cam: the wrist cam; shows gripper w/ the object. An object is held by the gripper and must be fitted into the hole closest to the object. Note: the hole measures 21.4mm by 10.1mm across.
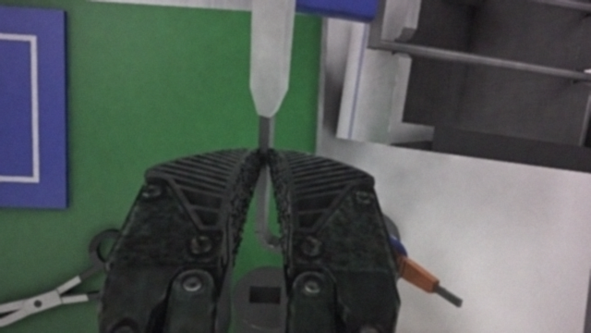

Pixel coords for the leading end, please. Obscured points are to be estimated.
[273, 246]
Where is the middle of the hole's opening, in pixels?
[269, 295]
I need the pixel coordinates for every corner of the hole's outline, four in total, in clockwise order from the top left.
[249, 285], [290, 287], [290, 304], [248, 302]
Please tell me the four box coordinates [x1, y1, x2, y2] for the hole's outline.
[248, 285, 290, 304]
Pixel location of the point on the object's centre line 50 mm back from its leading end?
[281, 160]
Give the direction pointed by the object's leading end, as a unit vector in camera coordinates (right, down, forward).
[-0.09, 0.80, 0.59]
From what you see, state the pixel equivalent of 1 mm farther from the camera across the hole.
1.7
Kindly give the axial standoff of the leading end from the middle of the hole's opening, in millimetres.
32.2 mm
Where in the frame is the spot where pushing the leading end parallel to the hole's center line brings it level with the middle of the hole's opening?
[269, 289]
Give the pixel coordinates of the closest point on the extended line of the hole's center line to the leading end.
[273, 252]
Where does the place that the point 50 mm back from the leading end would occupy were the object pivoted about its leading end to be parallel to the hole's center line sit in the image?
[281, 160]
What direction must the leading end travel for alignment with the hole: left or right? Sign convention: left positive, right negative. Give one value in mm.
-0.3
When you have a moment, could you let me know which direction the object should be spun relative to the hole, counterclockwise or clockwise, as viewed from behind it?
Counterclockwise
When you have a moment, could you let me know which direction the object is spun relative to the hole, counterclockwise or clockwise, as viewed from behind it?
Clockwise
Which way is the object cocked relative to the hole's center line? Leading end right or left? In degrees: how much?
0°
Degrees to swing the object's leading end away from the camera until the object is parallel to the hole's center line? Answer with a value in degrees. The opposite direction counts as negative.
0
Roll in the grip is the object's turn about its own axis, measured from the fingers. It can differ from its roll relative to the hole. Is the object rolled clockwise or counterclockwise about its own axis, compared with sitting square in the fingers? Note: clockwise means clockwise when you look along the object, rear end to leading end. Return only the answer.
Clockwise
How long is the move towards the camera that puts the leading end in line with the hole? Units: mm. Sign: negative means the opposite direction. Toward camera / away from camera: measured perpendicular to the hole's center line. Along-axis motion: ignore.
3.6
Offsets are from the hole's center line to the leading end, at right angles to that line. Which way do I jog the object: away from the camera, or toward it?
toward
